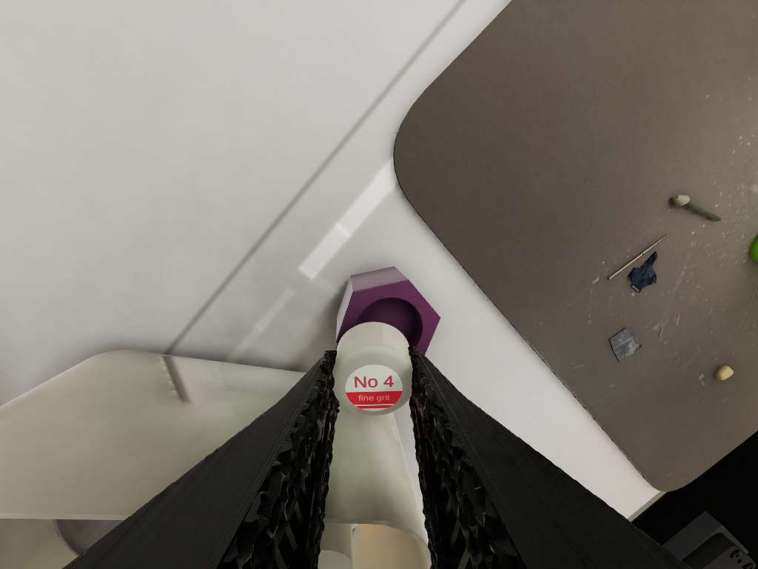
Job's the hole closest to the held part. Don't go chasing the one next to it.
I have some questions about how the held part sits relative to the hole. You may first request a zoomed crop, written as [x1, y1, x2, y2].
[290, 270, 460, 440]
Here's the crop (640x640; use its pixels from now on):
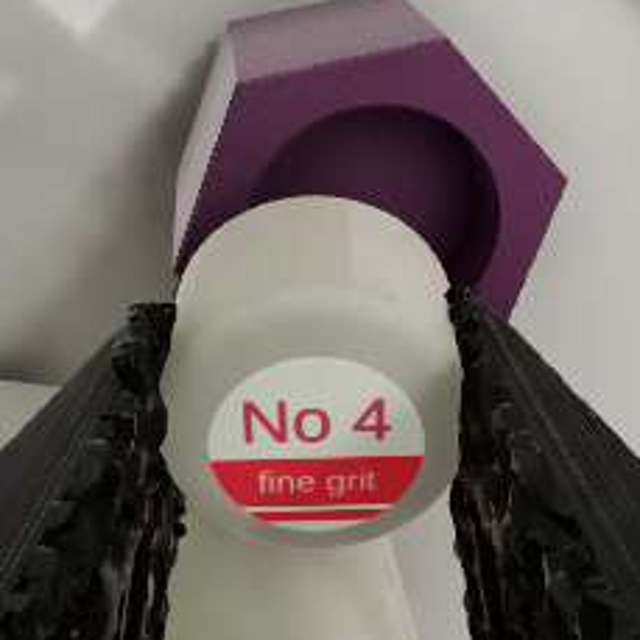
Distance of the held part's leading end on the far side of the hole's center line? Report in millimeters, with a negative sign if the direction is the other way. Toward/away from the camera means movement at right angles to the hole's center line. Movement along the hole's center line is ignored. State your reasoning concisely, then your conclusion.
Leading end at [314, 317], hole at [374, 227]
Gap along the axis ≈ 14.1 mm
Pushed straight in, it lands at [301, 258]
Its miss has a component of 6.2 px away from the camera
Scale that way ≈ 7.24 px/mm
Offset = 6.2 / 7.24 = 0.9 mm
Answer: 0.9
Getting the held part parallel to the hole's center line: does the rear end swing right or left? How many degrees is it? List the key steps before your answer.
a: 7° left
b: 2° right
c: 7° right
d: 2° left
Leading end at [314, 317]
10 mm back along its center line: [314, 377]
If it were straight, that would be at [326, 370]
The difference has a component of 13.6 px left
At about 10.12 px/mm, that's 13.6 / 10.12 = 1.3 mm
Its rear end leans asin(1.3 / 10) = 7° that way, so its leading end points right
Answer: c
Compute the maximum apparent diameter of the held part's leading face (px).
277
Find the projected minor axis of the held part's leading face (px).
233
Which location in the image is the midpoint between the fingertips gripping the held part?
[314, 346]
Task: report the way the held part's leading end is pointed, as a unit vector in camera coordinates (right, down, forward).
[-0.02, -0.33, 0.94]
